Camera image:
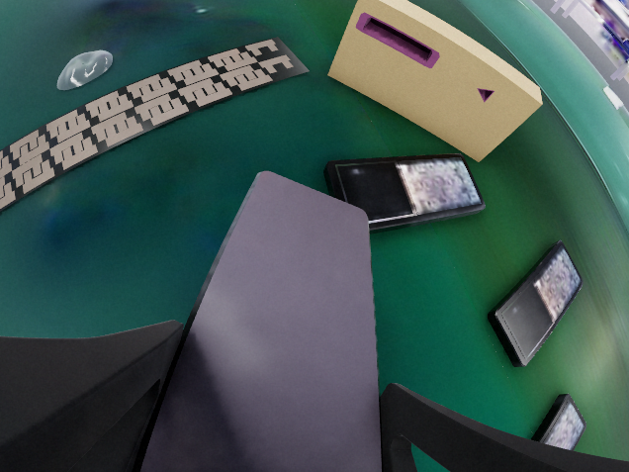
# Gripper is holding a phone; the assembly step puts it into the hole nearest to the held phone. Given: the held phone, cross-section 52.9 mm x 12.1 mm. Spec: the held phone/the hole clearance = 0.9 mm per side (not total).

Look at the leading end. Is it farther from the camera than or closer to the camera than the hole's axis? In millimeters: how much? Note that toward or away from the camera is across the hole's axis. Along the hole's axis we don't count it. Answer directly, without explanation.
Farther, 7.2 mm
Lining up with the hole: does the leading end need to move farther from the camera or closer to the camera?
Closer
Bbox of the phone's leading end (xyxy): [256, 166, 367, 227]
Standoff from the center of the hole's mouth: 148.6 mm
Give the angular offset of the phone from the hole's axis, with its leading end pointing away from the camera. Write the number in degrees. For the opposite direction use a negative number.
+29
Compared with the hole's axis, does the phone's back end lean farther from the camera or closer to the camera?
Closer
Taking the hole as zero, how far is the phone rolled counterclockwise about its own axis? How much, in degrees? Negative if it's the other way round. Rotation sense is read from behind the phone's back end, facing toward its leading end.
-1
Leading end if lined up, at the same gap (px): (313, 190)
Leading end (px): (311, 198)
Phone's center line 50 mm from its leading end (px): (296, 279)
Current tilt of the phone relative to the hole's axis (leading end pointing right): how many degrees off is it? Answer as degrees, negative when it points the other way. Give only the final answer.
-9
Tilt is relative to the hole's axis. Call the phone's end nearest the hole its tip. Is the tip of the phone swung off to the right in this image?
No.
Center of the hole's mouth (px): (397, 40)
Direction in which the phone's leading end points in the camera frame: [0.03, -0.50, 0.87]
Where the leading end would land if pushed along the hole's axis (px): (395, 47)
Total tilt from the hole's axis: 31°
